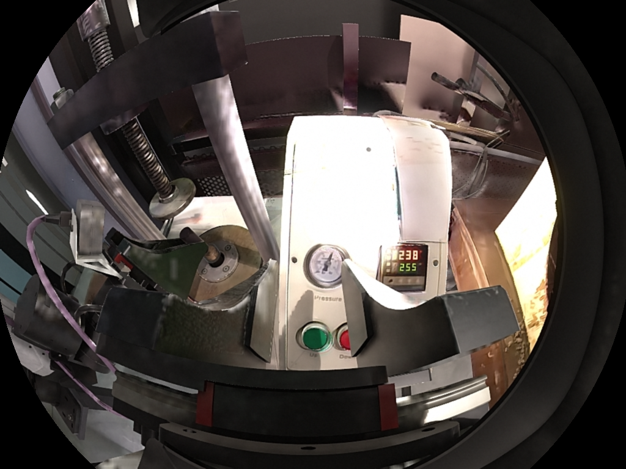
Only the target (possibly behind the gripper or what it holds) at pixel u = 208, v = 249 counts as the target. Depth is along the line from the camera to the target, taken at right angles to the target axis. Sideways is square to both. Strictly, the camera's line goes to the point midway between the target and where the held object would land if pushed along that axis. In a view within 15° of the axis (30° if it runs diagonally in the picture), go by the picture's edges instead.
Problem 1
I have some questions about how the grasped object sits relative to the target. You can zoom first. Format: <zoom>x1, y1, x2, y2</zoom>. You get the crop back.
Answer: <zoom>140, 190, 240, 290</zoom>
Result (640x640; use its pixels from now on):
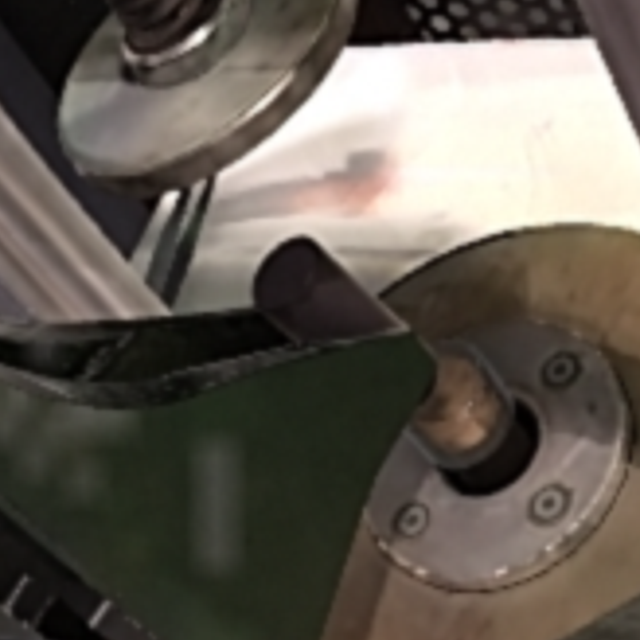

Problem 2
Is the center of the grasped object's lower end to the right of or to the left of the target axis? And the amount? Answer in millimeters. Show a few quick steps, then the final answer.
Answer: Lower end at (407, 382), target at (435, 383)
Gap along the axis ≈ 5.5 mm
Pushed straight on, it lands at (418, 395)
Its miss has a component of 21.0 px to the left
Scale that way ≈ 4.46 px/mm
Offset = 21.0 / 4.46 = 4.7 mm
=> Left, 4.7 mm

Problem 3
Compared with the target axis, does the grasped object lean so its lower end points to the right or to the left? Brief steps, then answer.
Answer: Lower end at (407, 382)
30 mm back along its center line: (326, 311)
If it were straight, that would be at (343, 301)
The difference has a component of 19.4 px to the left
At about 4.86 px/mm, that's 19.4 / 4.86 = 4.0 mm
Its upper end leans asin(4.0 / 30) = 8° that way, so its lower end points to the right
=> Right

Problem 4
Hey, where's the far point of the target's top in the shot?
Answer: (410, 352)

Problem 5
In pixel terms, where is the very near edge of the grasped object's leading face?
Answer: (425, 405)

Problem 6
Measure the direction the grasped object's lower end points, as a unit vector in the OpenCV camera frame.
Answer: [0.18, 0.52, 0.83]

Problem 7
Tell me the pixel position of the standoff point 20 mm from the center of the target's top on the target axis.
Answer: (395, 331)

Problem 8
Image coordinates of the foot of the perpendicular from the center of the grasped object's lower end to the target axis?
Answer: (424, 369)
